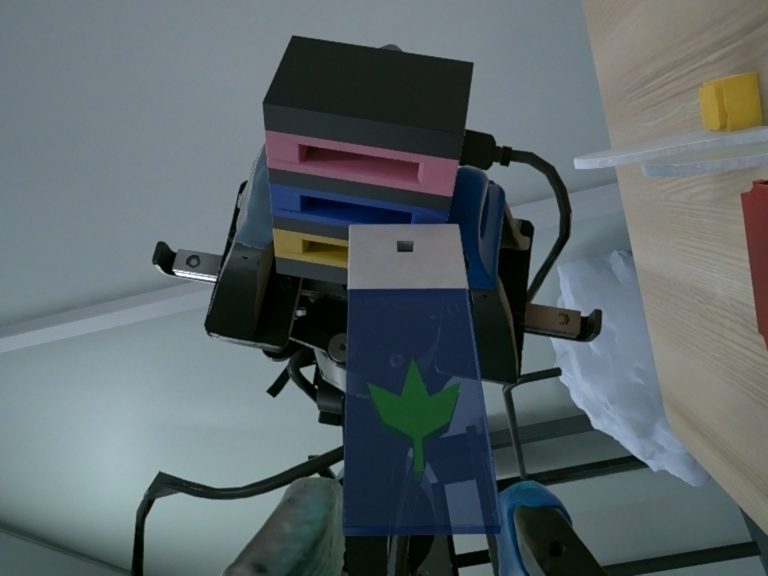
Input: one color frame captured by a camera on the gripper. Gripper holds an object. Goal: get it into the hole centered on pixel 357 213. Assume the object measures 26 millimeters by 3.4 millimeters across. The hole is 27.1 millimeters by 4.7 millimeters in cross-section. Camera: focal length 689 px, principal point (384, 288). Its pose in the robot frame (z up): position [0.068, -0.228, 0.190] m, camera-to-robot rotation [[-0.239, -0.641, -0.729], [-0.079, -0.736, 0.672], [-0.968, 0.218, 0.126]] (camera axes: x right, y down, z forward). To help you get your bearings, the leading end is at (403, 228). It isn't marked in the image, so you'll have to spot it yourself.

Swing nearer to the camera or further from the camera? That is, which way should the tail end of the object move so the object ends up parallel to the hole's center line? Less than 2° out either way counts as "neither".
Further
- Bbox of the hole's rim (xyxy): [303, 198, 413, 228]
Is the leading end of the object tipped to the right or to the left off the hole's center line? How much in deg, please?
Left, 9°
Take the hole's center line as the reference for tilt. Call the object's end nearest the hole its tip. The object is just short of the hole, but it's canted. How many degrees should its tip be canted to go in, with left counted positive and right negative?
-9°
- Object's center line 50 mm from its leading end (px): (414, 399)
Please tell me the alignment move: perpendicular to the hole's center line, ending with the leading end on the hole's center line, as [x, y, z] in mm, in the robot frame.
[2.1, 2.9, 11.6]
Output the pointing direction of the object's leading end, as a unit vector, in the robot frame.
[-0.06, 1.00, -0.05]
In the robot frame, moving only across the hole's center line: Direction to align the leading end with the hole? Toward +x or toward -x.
+x
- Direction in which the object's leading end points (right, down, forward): [-0.02, -0.70, 0.71]
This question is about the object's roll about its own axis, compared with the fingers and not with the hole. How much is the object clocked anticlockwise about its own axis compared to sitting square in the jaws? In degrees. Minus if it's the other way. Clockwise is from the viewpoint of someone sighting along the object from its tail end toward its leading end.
-2
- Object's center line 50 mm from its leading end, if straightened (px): (367, 412)
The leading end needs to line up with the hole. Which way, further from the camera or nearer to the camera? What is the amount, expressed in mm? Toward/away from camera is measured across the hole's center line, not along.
Further, 2.8 mm
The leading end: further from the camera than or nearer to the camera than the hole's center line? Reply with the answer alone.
Nearer
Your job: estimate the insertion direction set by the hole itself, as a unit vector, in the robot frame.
[0.00, 0.97, -0.25]
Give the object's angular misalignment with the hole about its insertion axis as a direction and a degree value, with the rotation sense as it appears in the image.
anticlockwise 4 deg
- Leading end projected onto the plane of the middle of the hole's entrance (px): (406, 216)
